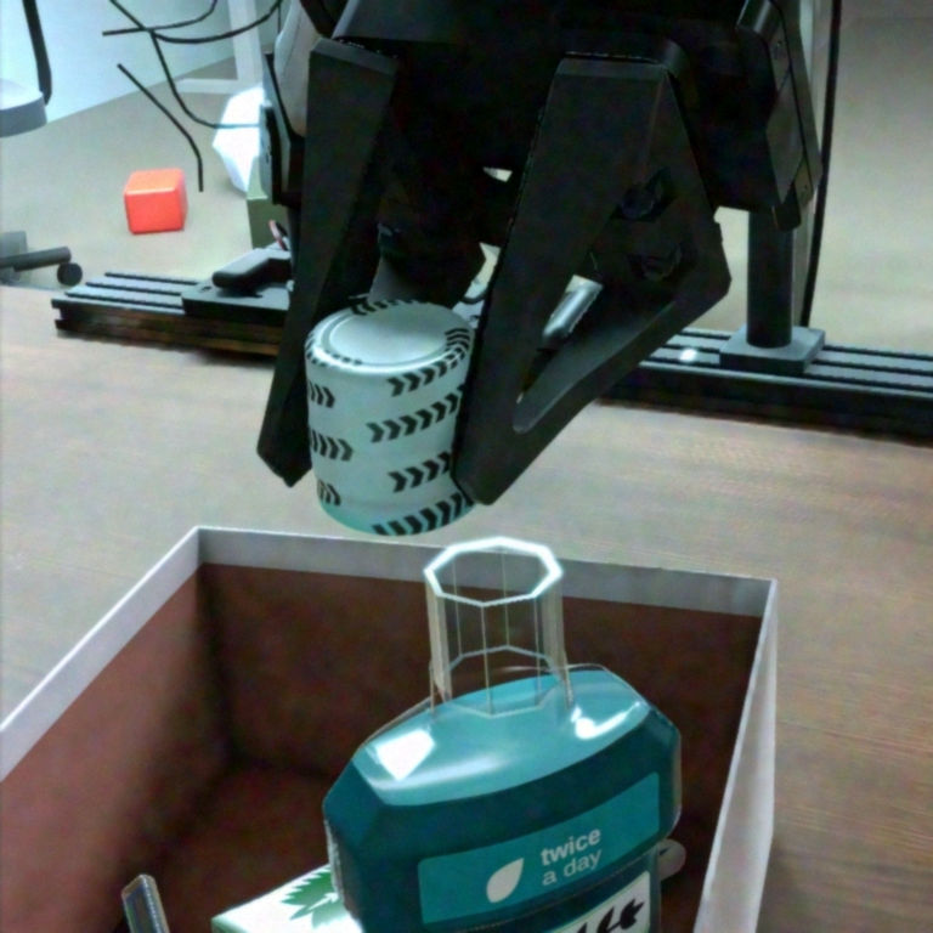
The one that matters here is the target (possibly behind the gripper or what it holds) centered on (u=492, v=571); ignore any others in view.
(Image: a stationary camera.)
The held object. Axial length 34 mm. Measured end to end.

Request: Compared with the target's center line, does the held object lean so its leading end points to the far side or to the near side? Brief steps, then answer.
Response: Leading end at x=402, y=491
30 mm back along its center line: x=391, y=353
If it were straight, that would be at x=388, y=344
The difference has a component of 7.3 px to the near side
At about 1.93 px/mm, that's 7.3 / 1.93 = 3.8 mm
Its back end leans asin(3.8 / 30) = 7° that way, so its leading end points to the far side
Final answer: far side

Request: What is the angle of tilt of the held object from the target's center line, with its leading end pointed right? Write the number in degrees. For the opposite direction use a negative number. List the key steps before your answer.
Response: Leading end at x=402, y=491
30 mm back along its center line: x=391, y=353
If it were straight, that would be at x=388, y=344
The difference has a component of 2.8 px right
At about 5.48 px/mm, that's 2.8 / 5.48 = 0.5 mm
Its back end leans asin(0.5 / 30) = 1° that way, so its leading end points left
Final answer: -1

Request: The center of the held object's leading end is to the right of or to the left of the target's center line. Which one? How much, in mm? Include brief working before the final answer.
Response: Leading end at x=402, y=491, target at x=492, y=571
Gap along the axis ≈ 16.5 mm
Pushed straight on, it lands at x=408, y=566
Its miss has a component of 82.8 px left
Scale that way ≈ 5.12 px/mm
Offset = 82.8 / 5.12 = 16.2 mm
Final answer: 16.2 mm left

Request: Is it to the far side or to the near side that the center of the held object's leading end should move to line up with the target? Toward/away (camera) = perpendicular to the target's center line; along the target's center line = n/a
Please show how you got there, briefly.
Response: Leading end at x=402, y=491, target at x=492, y=571
Gap along the axis ≈ 16.5 mm
Pushed straight on, it lands at x=408, y=566
Its miss has a component of 12.0 px to the far side
Scale that way ≈ 2.48 px/mm
Offset = 12.0 / 2.48 = 4.8 mm
Final answer: near side

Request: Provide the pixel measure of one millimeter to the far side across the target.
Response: 2.5

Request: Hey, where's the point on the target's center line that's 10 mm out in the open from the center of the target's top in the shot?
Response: x=489, y=525

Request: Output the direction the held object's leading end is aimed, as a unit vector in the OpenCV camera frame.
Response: [0.04, 0.84, 0.53]

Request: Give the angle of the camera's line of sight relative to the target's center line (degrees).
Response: 61

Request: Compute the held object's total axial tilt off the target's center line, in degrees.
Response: 7
